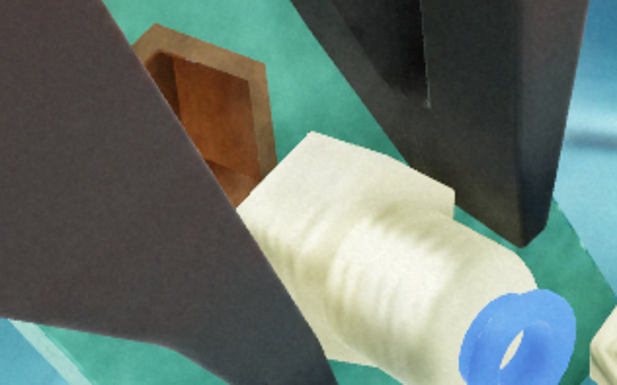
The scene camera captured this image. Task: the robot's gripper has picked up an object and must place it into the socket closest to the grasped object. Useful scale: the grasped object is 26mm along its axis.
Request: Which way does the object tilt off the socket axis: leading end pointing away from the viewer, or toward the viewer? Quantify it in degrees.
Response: Toward, 12°
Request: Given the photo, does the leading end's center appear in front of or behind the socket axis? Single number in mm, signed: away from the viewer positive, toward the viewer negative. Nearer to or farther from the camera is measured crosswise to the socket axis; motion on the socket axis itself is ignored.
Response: +3.4
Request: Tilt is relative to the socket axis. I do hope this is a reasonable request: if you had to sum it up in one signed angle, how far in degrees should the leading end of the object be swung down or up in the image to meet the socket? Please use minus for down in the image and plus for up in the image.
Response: -5°
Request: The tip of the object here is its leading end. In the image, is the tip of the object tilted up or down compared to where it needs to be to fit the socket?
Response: up
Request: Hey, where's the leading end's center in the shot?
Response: (308,229)
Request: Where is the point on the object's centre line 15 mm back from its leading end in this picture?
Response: (429,301)
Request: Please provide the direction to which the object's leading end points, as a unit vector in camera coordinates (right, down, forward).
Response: [-0.63, -0.39, 0.67]
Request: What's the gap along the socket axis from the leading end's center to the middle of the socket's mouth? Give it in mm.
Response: 19.6 mm
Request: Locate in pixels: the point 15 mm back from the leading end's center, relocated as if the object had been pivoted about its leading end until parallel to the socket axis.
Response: (411,275)
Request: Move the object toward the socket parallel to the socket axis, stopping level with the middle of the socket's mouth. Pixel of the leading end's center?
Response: (197,179)
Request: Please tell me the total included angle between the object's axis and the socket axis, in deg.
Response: 13°
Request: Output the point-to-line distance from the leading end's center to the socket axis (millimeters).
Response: 3.7 mm
